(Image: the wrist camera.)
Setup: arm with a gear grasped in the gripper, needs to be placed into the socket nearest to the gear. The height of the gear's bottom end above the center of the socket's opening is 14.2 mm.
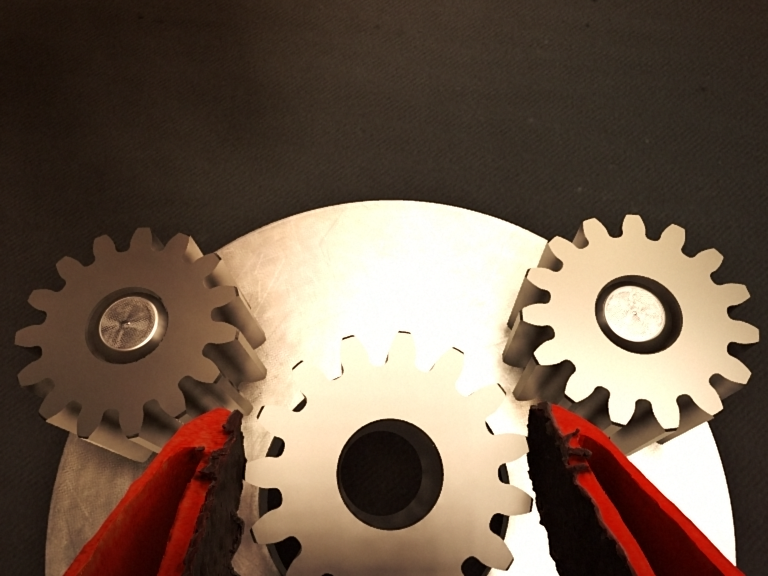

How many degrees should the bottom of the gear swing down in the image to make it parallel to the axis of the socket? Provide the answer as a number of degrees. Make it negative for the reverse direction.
8
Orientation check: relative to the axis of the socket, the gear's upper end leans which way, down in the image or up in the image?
Down
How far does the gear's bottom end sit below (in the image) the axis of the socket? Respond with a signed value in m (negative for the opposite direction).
-0.0011
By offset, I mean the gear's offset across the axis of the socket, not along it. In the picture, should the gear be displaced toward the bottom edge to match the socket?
Yes
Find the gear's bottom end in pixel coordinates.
(381, 472)
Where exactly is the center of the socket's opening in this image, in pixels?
(383, 488)
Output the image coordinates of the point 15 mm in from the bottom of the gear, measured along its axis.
(386, 472)
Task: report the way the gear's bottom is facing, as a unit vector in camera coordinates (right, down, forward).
[-0.05, 0.28, 0.96]
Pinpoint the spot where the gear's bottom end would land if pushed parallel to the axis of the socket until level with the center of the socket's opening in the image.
(384, 482)
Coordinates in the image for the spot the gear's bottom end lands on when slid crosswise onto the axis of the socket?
(380, 478)
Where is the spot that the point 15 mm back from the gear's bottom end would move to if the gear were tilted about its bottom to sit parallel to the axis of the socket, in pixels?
(377, 459)
